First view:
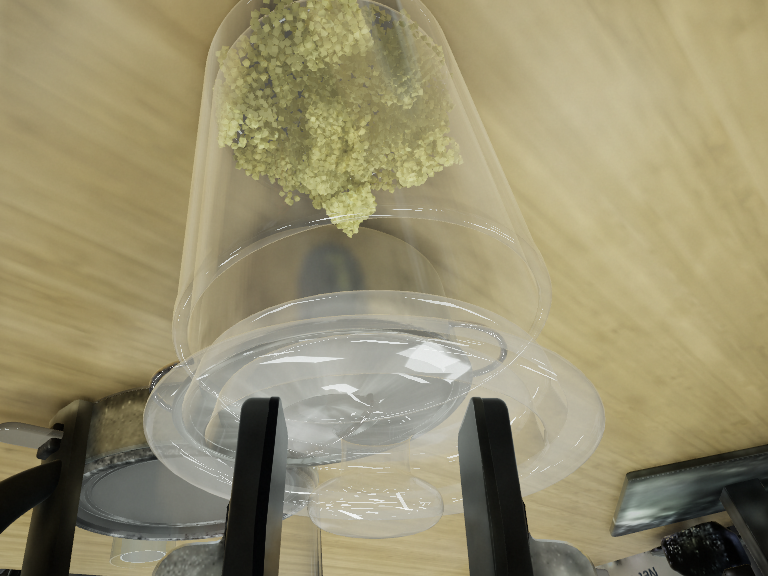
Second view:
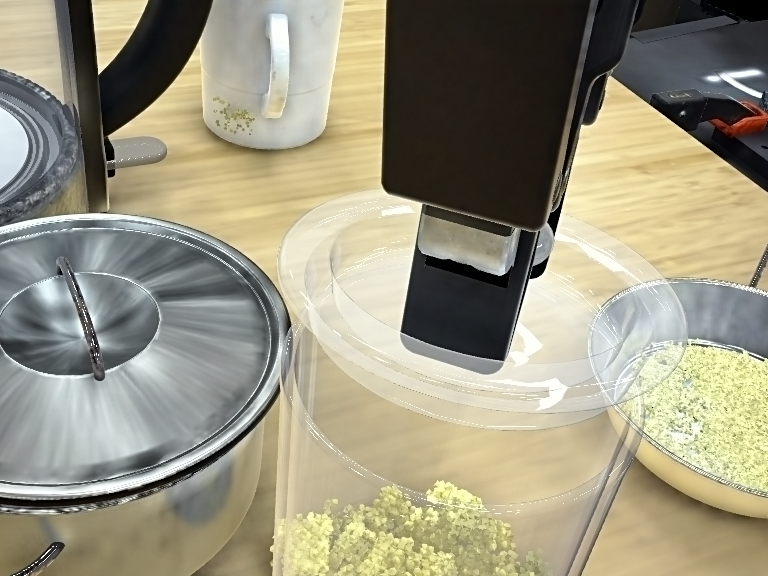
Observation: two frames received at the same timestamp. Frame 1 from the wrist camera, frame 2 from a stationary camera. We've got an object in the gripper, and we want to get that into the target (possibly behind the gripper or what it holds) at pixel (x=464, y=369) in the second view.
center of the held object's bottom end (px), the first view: (375, 387)
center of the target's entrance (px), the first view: (368, 342)
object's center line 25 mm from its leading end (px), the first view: (375, 503)
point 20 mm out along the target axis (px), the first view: (380, 422)
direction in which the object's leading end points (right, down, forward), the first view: [-0.01, -0.80, 0.60]
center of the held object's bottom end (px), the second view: (470, 331)
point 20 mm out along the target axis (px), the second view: (479, 303)
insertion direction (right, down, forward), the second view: [-0.12, 0.79, 0.60]
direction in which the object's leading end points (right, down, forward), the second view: [-0.15, 0.86, 0.49]
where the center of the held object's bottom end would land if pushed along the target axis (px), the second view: (462, 368)
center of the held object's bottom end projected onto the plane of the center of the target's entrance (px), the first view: (368, 343)
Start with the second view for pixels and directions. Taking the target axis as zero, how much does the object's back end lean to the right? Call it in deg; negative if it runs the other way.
0.0
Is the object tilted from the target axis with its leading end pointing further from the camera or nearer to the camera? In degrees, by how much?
nearer, 7.4°
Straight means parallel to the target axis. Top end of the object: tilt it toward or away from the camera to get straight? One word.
toward
